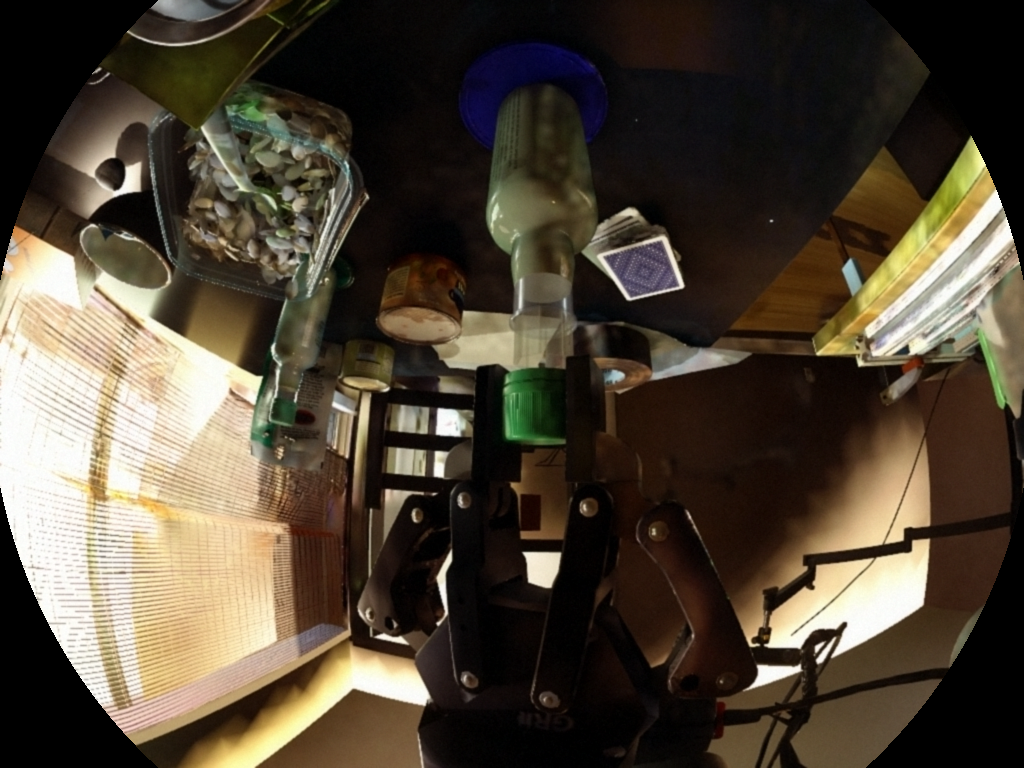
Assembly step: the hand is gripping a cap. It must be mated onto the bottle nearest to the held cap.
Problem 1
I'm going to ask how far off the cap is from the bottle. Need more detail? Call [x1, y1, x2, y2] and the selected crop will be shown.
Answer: [480, 330, 630, 480]
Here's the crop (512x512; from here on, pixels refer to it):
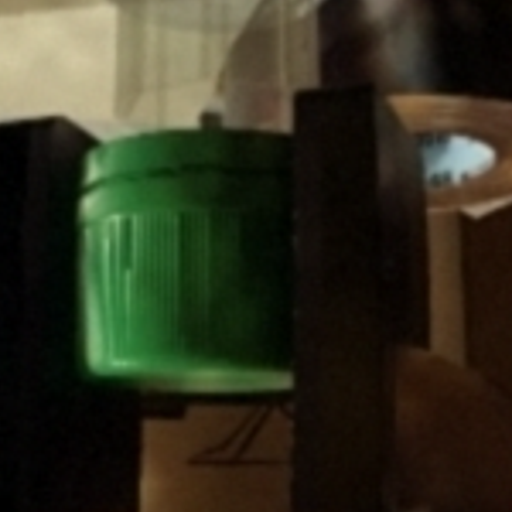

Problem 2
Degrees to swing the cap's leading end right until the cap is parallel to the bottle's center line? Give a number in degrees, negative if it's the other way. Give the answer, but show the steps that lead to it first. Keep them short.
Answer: Leading end at (211, 163)
20 mm back along its center line: (211, 371)
If it were straight, that would be at (208, 369)
The difference has a component of 3.8 px right
At about 10.79 px/mm, that's 3.8 / 10.79 = 0.4 mm
Its tail end leans asin(0.4 / 20) = 1° that way, so its leading end points left
Answer: 1

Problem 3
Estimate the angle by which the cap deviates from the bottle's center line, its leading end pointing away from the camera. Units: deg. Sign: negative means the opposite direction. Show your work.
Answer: Leading end at (211, 163)
20 mm back along its center line: (211, 371)
If it were straight, that would be at (208, 369)
The difference has a component of 2.0 px away from the camera
At about 1.64 px/mm, that's 2.0 / 1.64 = 1.2 mm
Its tail end leans asin(1.2 / 20) = 3° that way, so its leading end points towards the camera
Answer: -3

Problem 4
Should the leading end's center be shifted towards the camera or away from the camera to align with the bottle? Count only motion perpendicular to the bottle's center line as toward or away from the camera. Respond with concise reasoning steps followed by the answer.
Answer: Leading end at (211, 163), bottle at (216, 114)
Gap along the axis ≈ 6.1 mm
Pushed straight on, it lands at (211, 104)
Its miss has a component of 10.8 px towards the camera
Scale that way ≈ 3.6 px/mm
Offset = 10.8 / 3.6 = 3.0 mm
Answer: Away
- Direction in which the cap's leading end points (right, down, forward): [0.01, -0.97, 0.24]
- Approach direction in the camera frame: [0.03, -0.95, 0.30]
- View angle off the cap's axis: 75°
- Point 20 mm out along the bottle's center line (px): (214, 311)
